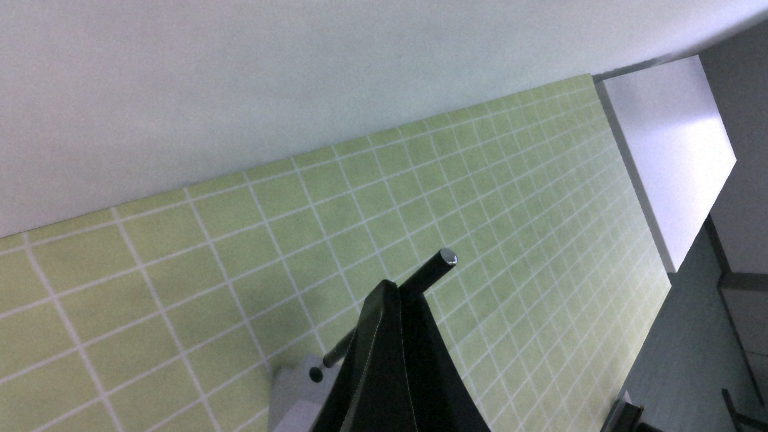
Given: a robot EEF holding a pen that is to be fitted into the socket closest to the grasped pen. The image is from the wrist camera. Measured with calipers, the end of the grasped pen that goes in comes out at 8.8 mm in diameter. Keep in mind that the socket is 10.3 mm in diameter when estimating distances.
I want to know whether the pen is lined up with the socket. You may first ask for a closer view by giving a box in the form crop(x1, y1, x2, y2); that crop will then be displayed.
crop(270, 310, 370, 410)
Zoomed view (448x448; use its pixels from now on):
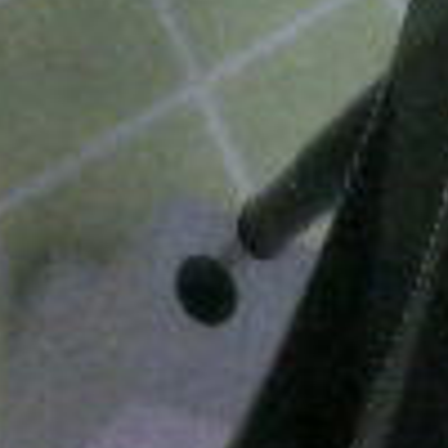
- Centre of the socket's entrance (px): (206, 289)
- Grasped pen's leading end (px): (227, 259)
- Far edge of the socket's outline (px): (223, 267)
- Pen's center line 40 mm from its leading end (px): (335, 164)
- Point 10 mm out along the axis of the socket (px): (242, 244)
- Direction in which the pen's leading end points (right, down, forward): [-0.51, 0.68, 0.53]
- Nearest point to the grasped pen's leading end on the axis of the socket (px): (237, 249)
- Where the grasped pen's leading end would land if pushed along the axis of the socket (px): (196, 299)
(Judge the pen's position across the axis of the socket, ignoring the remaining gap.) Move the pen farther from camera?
Yes
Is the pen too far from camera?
No
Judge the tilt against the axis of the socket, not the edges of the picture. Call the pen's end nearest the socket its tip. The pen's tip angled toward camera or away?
away
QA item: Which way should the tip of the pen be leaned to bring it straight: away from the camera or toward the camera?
The tip should be leaned 24° toward the camera.
